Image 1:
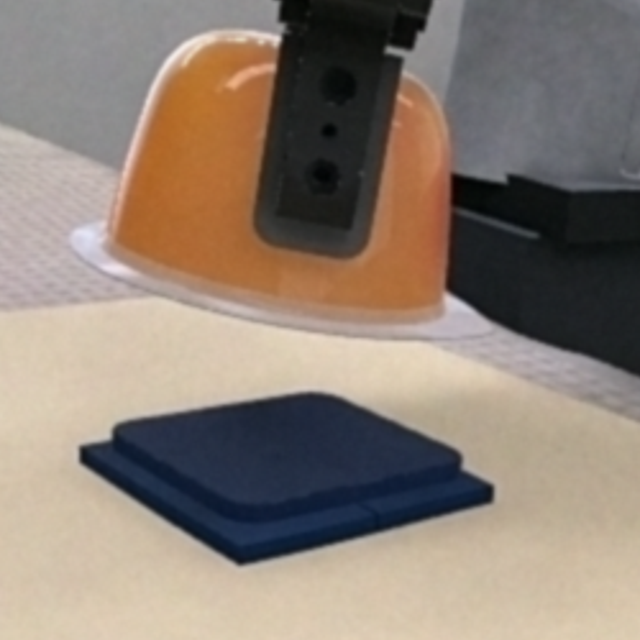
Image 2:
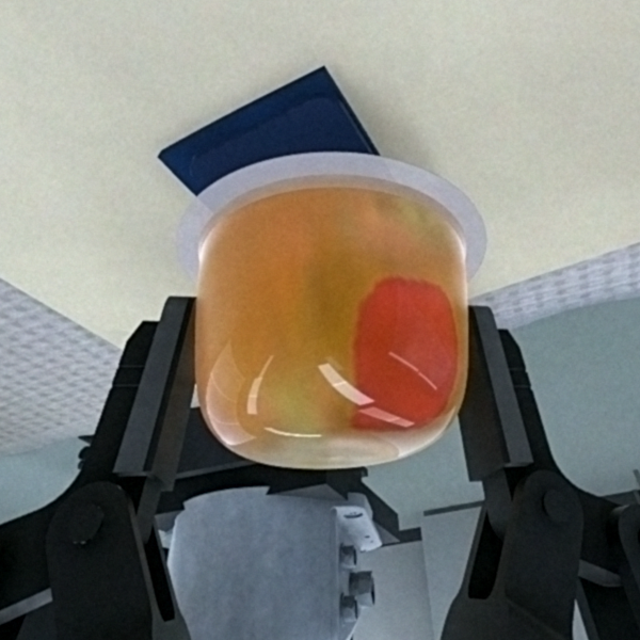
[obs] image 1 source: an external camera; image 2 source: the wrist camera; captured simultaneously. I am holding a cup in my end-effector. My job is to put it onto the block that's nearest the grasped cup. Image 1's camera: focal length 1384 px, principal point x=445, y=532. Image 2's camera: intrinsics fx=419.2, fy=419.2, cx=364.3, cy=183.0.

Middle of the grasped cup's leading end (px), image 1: x=286, y=281
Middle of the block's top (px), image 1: x=287, y=440
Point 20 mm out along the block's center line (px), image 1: x=290, y=352
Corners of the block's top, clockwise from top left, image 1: x=96, y=424, x=321, y=387, x=479, y=457, x=243, y=509
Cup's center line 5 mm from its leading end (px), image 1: x=290, y=258
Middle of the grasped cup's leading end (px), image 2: x=332, y=265
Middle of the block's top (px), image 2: x=302, y=194
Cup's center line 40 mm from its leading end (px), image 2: x=330, y=414
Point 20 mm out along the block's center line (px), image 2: x=298, y=235
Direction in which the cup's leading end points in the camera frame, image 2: [-0.04, -0.73, 0.68]
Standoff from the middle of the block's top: 32.9 mm
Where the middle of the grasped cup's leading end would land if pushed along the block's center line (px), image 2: x=332, y=193
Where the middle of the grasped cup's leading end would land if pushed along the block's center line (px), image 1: x=281, y=425
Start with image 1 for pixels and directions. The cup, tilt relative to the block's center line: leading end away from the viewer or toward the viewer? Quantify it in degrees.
Toward, 1°
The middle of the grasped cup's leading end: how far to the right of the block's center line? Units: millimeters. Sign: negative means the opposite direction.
-1.4
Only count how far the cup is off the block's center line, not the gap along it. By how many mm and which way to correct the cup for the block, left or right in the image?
1.4 mm right
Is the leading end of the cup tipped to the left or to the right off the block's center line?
Left
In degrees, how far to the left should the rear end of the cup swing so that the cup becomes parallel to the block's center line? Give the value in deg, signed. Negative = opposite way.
8
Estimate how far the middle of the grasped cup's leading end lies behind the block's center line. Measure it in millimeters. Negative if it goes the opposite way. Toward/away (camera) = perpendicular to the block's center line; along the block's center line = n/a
10.6
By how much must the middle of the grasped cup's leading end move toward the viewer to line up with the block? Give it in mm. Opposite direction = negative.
10.6
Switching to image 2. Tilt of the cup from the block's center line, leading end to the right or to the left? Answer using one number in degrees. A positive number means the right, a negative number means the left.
0
